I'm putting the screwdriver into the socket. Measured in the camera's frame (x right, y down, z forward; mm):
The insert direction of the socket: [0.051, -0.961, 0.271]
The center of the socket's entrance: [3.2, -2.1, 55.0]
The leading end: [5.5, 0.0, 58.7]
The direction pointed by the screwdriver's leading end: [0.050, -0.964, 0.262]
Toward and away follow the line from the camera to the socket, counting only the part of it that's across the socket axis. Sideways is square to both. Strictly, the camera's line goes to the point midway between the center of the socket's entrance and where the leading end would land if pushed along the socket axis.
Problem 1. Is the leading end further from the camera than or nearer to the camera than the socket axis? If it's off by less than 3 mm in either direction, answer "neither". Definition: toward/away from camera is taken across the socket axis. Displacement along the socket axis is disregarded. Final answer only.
Further
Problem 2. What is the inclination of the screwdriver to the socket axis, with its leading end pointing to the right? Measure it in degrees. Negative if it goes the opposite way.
0
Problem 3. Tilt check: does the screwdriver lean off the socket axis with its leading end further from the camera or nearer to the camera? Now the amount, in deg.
Nearer, 1°
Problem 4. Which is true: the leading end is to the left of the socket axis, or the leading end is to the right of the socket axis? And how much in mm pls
Right, 2 mm
